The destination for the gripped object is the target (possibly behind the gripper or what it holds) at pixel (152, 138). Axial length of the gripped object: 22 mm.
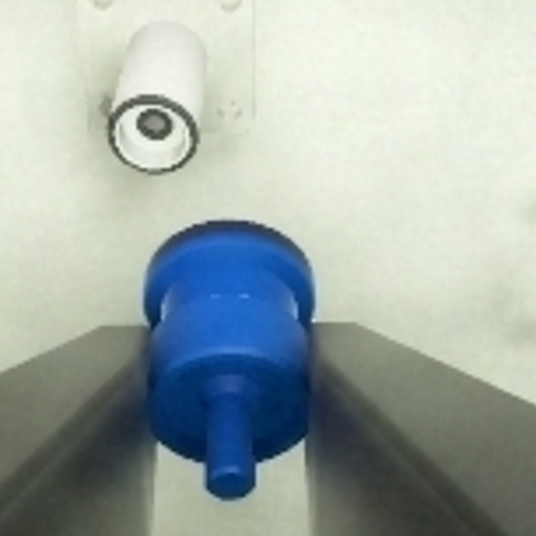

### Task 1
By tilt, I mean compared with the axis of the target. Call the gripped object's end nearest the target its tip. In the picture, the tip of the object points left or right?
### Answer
left
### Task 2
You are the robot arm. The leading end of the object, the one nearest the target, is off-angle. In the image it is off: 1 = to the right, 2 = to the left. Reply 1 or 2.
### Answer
2
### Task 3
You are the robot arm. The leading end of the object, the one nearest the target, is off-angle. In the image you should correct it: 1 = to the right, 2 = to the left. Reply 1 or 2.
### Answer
1
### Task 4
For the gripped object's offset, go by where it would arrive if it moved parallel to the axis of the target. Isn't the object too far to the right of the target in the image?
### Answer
Yes
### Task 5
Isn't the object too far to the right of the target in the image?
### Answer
Yes
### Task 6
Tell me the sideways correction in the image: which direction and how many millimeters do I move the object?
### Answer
Left, 8.4 mm
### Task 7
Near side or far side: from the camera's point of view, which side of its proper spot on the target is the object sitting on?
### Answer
Far side
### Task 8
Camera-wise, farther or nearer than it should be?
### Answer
Farther
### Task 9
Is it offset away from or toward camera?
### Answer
Away
